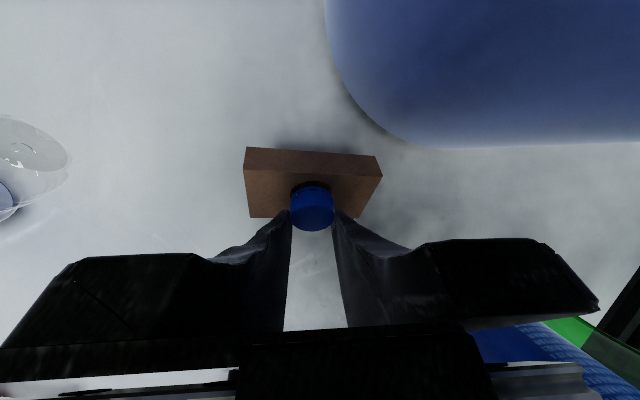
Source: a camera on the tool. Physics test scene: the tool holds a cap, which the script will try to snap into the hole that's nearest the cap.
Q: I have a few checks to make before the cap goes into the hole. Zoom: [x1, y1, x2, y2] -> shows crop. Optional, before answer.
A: [250, 140, 350, 240]
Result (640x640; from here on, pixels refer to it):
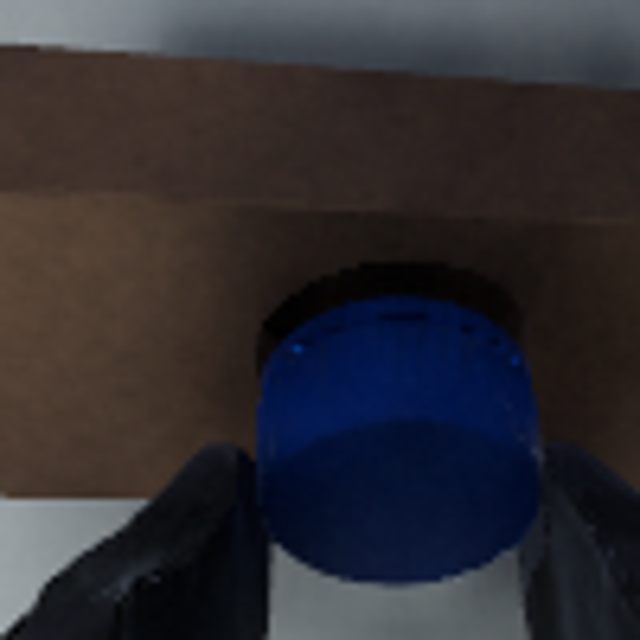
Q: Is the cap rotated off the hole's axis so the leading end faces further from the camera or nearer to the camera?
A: Further
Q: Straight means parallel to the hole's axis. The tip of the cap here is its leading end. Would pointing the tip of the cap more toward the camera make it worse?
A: No
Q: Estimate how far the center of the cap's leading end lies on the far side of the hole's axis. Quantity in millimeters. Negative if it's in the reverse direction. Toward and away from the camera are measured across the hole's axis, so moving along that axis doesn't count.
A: 1
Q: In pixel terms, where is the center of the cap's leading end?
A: x=396, y=394
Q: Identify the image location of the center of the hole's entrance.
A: x=393, y=356
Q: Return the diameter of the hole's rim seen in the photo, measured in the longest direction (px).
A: 276
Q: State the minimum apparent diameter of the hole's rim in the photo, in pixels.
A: 174
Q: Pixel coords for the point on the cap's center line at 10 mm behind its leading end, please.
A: x=399, y=467
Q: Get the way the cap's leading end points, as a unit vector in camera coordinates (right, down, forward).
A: [-0.05, -0.74, 0.67]
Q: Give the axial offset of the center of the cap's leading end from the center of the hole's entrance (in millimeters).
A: 5
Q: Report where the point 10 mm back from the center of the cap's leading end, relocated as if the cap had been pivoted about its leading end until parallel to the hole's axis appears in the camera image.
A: x=405, y=471
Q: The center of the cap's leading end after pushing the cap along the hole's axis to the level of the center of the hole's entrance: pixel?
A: x=393, y=359
